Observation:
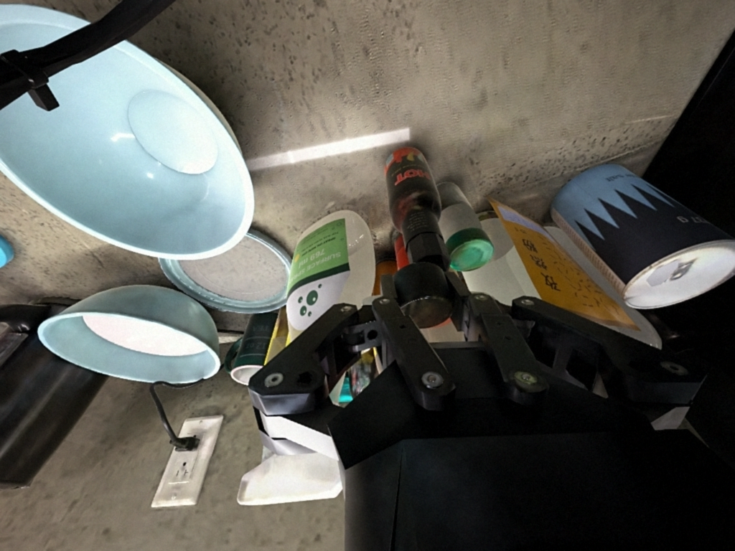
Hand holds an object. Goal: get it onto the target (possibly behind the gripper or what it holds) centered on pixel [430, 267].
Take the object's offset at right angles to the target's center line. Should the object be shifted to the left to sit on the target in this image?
No
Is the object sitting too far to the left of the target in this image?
Yes
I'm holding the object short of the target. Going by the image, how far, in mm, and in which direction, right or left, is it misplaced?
11 mm, left
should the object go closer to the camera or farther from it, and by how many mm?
farther from the camera, 13 mm
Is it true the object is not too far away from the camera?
Yes
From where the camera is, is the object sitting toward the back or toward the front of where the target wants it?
front
